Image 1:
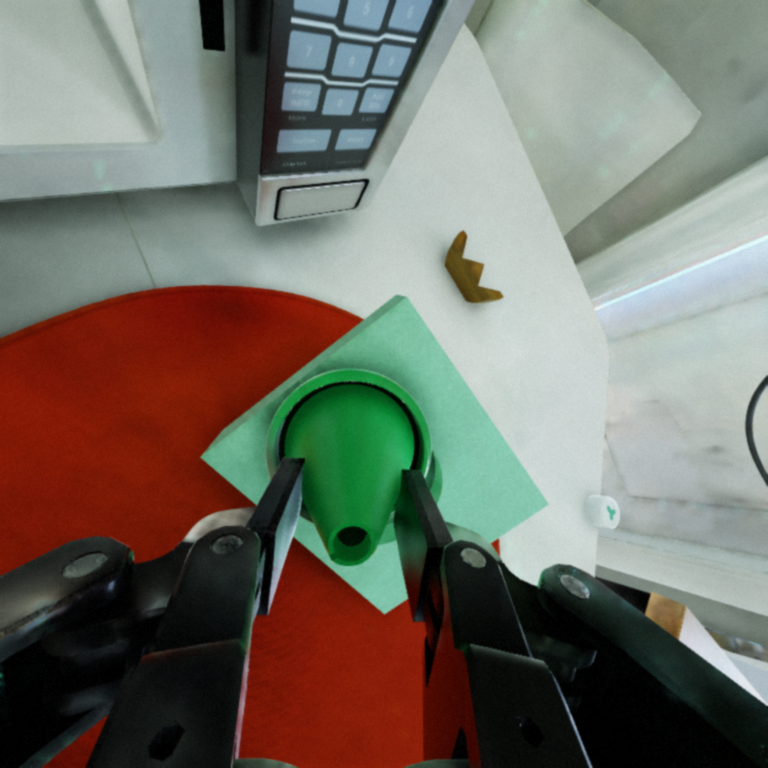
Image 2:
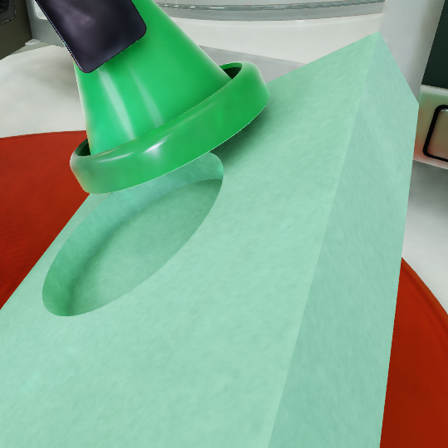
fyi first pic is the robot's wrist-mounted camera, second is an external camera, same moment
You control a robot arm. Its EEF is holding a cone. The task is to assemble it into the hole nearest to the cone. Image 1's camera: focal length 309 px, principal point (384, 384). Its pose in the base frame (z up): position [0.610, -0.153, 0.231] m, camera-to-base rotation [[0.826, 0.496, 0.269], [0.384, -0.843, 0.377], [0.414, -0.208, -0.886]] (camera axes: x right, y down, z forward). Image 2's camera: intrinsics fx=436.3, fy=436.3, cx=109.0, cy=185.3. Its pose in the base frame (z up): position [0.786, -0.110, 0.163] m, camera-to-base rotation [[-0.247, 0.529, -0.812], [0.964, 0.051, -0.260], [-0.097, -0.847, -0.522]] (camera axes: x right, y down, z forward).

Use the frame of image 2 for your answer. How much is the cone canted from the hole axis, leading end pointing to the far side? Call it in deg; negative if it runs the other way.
-2

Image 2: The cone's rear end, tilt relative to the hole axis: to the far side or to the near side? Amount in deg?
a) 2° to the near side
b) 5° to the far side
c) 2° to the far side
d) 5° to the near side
c

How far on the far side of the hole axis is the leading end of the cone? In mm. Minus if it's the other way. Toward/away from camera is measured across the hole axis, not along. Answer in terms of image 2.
14

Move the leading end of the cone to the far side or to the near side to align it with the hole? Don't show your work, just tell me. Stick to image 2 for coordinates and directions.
Near side

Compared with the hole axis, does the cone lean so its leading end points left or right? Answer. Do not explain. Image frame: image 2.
Left

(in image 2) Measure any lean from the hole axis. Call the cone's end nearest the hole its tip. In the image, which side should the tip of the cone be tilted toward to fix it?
Right
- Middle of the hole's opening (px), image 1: (373, 489)
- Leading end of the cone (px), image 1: (350, 445)
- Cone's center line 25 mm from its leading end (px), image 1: (351, 467)
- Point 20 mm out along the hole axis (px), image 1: (377, 517)
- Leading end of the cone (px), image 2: (170, 138)
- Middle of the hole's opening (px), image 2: (126, 225)
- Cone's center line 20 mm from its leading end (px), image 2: (143, 87)
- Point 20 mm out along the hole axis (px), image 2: (87, 180)
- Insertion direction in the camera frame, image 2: [0.63, 0.73, 0.28]
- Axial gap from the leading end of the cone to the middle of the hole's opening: 9 mm
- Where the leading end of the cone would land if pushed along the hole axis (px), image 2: (185, 158)
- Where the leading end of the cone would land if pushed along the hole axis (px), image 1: (350, 436)
